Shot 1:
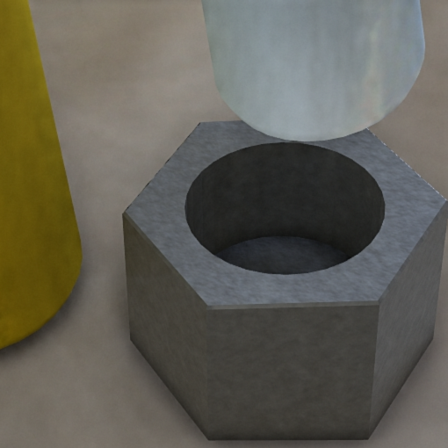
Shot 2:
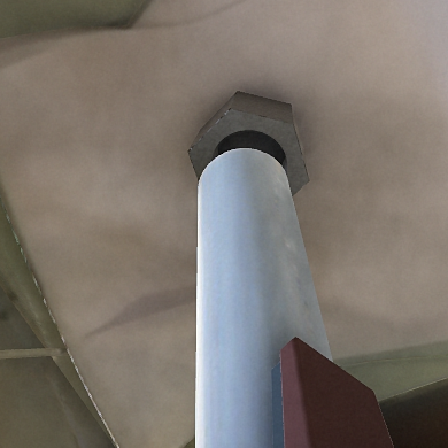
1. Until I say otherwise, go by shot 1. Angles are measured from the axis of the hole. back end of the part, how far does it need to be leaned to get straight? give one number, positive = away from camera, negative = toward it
+6°
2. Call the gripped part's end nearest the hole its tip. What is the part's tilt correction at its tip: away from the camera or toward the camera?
The tip needs 6° toward the camera.
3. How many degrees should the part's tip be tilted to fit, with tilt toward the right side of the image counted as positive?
-8°
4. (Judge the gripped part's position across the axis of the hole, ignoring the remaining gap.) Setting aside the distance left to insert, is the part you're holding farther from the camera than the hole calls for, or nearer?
Nearer
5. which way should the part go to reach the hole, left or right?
left
